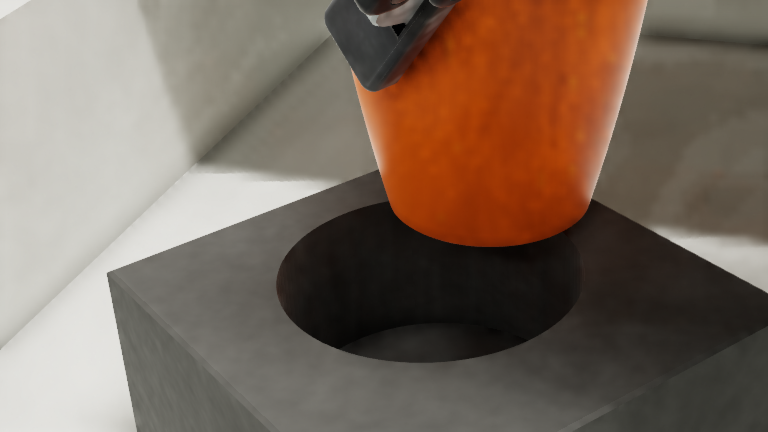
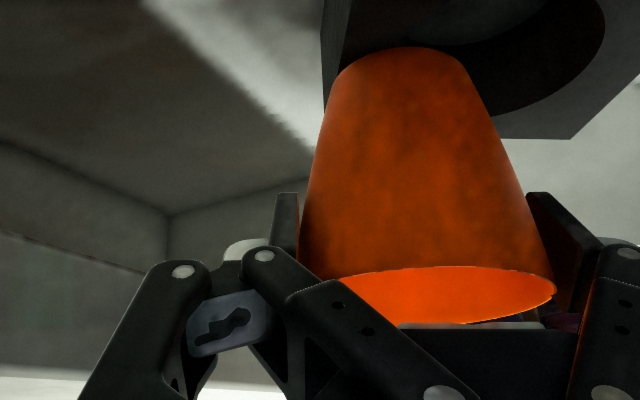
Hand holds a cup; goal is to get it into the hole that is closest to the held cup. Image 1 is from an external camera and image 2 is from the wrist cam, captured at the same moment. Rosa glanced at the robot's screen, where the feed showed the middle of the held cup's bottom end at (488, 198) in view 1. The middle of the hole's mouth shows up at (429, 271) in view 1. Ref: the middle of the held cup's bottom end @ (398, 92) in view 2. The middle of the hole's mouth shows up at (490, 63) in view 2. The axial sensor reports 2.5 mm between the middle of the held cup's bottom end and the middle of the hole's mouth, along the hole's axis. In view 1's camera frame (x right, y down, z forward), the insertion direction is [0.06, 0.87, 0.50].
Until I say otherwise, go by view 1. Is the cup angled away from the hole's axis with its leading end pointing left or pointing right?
left

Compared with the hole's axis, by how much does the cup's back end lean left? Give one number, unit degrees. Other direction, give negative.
-2

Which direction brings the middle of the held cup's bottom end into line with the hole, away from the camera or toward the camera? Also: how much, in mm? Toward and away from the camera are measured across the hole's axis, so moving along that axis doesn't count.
toward, 30 mm

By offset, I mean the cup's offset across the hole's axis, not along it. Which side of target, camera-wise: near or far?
Far.
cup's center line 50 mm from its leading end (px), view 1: (490, 12)
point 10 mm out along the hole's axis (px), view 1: (427, 235)
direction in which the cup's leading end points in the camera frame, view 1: [0.03, 0.87, 0.49]
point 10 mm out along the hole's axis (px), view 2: (495, 86)
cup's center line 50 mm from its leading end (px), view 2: (410, 216)
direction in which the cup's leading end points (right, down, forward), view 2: [-0.01, -0.91, 0.42]
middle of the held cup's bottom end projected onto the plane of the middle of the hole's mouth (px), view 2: (397, 86)
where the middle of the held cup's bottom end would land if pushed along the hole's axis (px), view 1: (489, 207)
